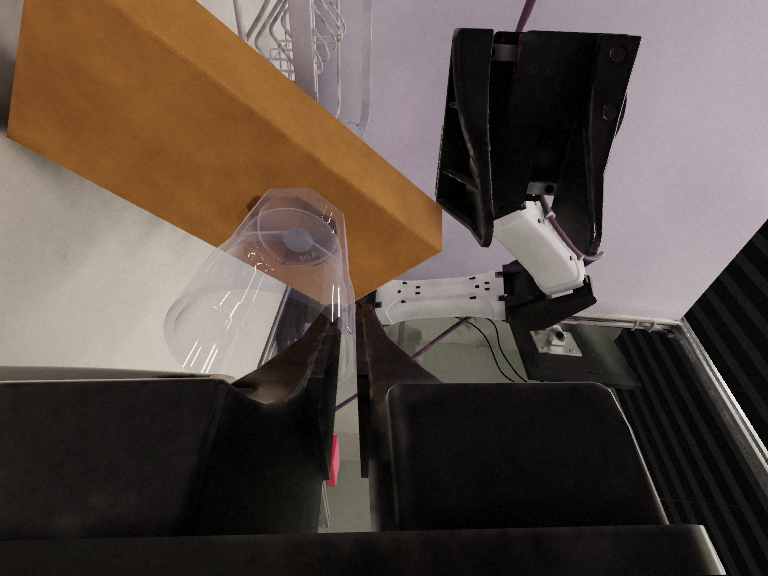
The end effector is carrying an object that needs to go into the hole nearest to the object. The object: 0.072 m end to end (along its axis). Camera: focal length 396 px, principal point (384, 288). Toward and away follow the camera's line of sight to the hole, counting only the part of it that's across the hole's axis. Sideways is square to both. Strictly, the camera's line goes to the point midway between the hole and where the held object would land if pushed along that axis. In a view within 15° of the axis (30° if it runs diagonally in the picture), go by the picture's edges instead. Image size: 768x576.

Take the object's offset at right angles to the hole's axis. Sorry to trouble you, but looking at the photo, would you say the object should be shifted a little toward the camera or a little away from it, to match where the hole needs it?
away

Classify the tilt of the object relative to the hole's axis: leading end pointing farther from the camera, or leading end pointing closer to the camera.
farther

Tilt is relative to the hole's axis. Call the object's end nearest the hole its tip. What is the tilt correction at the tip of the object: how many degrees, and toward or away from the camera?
12° toward the camera

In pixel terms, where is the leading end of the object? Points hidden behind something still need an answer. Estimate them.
(299, 230)

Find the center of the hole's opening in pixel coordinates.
(289, 234)

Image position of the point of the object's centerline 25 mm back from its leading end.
(289, 263)

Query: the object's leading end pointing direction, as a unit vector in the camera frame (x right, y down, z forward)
[0.01, -0.68, 0.73]

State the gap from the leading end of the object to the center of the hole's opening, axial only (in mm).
7.3

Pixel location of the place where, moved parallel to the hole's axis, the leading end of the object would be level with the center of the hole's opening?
(302, 219)
